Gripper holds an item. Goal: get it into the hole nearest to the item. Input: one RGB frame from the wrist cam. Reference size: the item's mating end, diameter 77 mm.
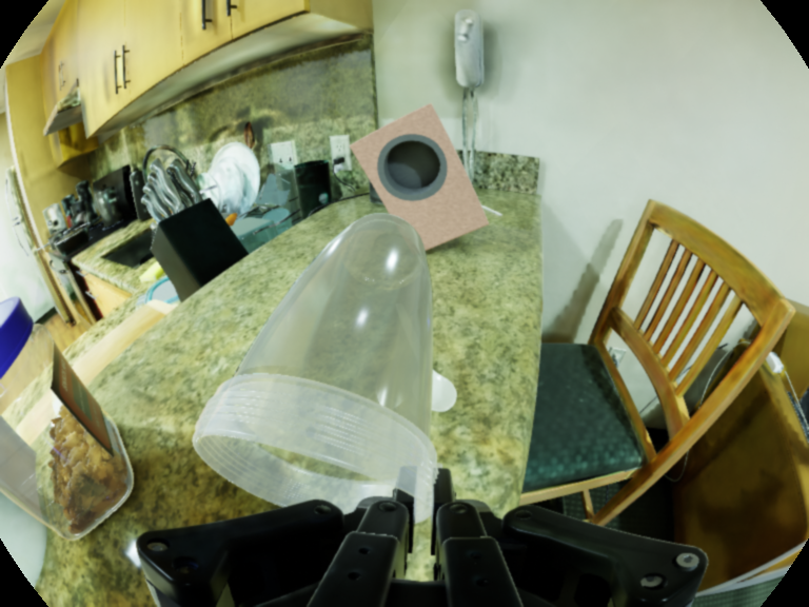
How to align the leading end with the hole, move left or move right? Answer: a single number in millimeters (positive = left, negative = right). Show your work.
Leading end at x=383, y=249, hole at x=412, y=168
Gap along the axis ≈ 214.7 mm
Pushed straight in, it lands at x=406, y=184
Its miss has a component of 5.3 px left
Scale that way ≈ 0.72 px/mm
Offset = 5.3 / 0.72 = 7.4 mm
Answer: -7.4

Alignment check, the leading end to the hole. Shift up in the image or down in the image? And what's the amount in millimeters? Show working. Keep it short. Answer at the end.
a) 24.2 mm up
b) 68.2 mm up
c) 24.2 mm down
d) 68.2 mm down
Leading end at x=383, y=249, hole at x=412, y=168
Gap along the axis ≈ 214.7 mm
Pushed straight in, it lands at x=406, y=184
Its miss has a component of 16.7 px down in the image
Scale that way ≈ 0.69 px/mm
Offset = 16.7 / 0.69 = 24.2 mm
Answer: a

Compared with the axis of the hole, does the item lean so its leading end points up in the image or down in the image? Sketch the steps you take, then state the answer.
Leading end at x=383, y=249
50 mm back along its center line: x=371, y=286
If it were straight, that would be at x=372, y=281
The difference has a component of 4.8 px down in the image
At about 1.27 px/mm, that's 4.8 / 1.27 = 3.8 mm
Its back end leans asin(3.8 / 50) = 4° that way, so its leading end points up in the image
Answer: Up

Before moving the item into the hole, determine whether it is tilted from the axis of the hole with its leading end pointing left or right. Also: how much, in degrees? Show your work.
Leading end at x=383, y=249
50 mm back along its center line: x=371, y=286
If it were straight, that would be at x=372, y=281
The difference has a component of 2.0 px left
At about 1.46 px/mm, that's 2.0 / 1.46 = 1.4 mm
Its back end leans asin(1.4 / 50) = 2° that way, so its leading end points right
Answer: Right, 2°
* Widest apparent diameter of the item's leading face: 80 px
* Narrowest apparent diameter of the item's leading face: 68 px
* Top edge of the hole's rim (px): x=412, y=140
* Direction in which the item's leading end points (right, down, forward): [0.12, -0.63, 0.77]
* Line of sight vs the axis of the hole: 12°
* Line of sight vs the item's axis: 32°
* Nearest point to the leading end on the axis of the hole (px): x=392, y=221
